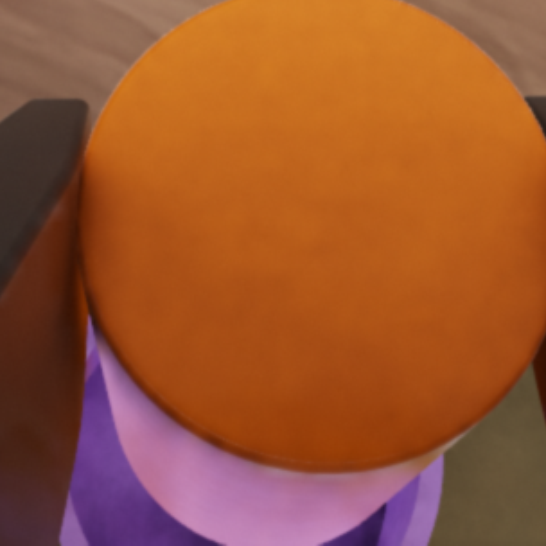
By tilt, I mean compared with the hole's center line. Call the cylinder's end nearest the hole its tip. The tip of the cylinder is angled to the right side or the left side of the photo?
It is angled to the right side.
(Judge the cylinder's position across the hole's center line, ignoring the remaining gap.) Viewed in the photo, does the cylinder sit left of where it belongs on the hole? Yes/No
No
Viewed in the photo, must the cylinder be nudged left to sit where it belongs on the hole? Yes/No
Yes
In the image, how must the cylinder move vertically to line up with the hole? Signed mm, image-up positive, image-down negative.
-4 mm
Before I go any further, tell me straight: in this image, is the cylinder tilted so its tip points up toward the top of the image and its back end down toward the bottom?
Yes
